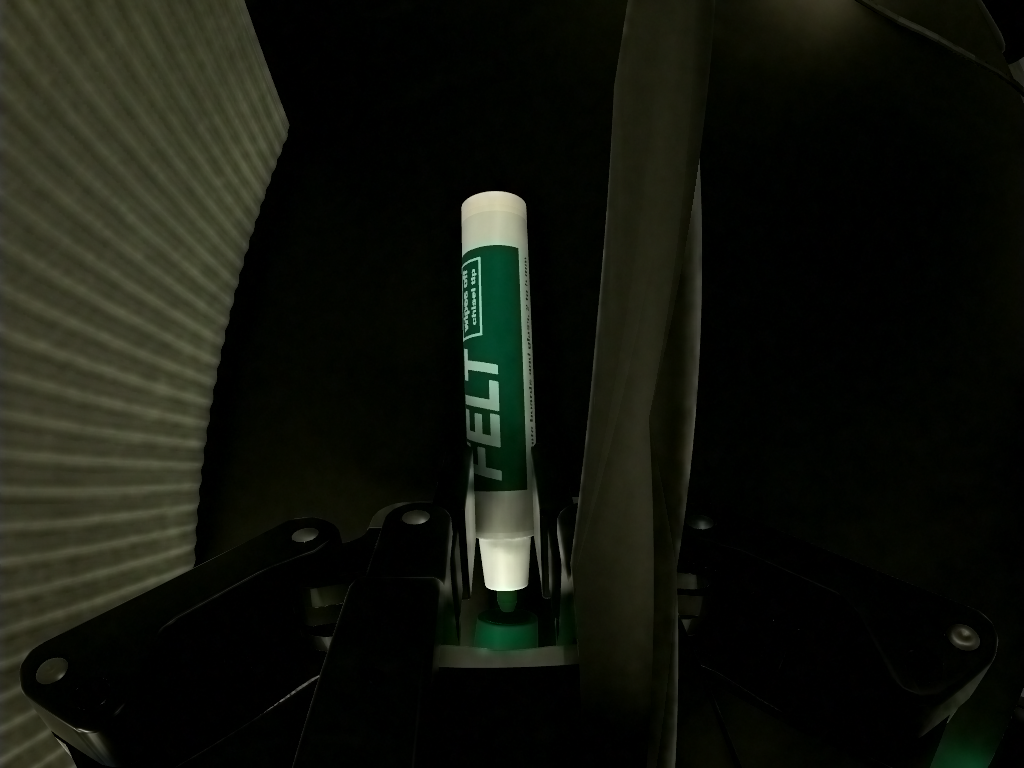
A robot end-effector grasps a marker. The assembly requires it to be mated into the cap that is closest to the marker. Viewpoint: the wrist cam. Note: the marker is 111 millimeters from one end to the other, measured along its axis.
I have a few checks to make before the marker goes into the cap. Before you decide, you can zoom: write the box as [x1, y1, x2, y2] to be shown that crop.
[400, 400, 650, 650]
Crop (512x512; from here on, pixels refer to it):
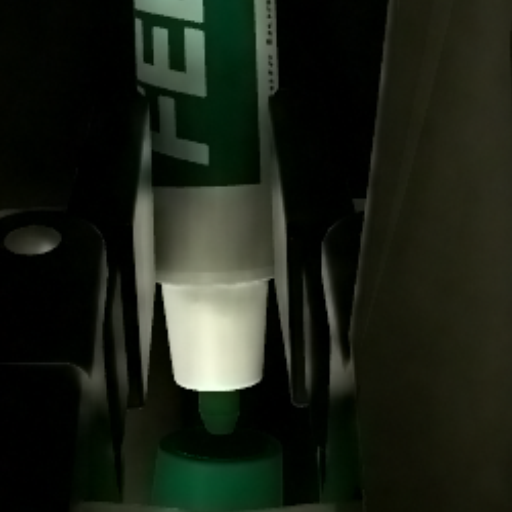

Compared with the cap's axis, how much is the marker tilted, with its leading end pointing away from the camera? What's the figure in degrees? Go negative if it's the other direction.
1

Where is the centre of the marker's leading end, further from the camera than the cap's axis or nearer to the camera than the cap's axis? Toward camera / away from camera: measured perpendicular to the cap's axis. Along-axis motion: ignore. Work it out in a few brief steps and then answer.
Leading end at [220, 432], cap at [221, 442]
Gap along the axis ≈ 2.1 mm
Pushed straight in, it lands at [220, 447]
Its miss has a component of 4.7 px nearer to the camera
Scale that way ≈ 2.3 px/mm
Offset = 4.7 / 2.3 = 2.0 mm
=> Nearer

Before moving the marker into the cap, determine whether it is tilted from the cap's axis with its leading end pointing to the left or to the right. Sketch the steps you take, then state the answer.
Leading end at [220, 432]
50 mm back along its center line: [205, 42]
If it were straight, that would be at [237, 43]
The difference has a component of 31.7 px to the left
At about 7.97 px/mm, that's 31.7 / 7.97 = 4.0 mm
Its rear end leans asin(4.0 / 50) = 5° that way, so its leading end points to the right
=> Right
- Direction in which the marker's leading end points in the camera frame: [0.04, 0.99, -0.15]
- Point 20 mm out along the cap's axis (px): [227, 294]
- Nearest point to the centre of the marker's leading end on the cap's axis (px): [221, 427]
